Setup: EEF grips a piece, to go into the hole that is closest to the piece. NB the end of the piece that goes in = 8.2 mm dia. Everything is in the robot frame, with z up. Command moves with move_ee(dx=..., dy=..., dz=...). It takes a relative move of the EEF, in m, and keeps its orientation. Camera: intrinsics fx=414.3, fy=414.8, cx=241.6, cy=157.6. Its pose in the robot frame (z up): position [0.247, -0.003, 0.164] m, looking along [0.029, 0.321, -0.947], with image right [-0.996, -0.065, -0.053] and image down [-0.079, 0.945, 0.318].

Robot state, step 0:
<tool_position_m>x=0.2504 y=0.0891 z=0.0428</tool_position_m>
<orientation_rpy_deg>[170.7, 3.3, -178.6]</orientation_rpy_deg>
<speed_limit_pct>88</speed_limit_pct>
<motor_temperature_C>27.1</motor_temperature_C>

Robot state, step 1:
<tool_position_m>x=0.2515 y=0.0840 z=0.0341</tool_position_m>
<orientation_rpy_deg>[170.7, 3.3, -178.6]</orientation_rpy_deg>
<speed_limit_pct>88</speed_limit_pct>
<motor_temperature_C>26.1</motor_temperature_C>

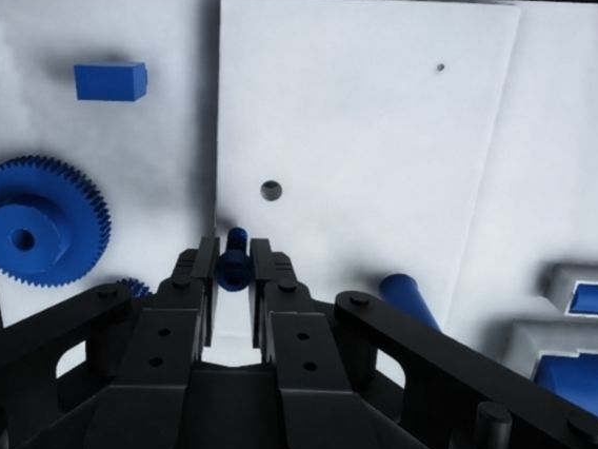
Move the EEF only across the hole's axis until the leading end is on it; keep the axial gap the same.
move_ee(dx=-0.0123, dy=-0.0188, dz=0.0000)
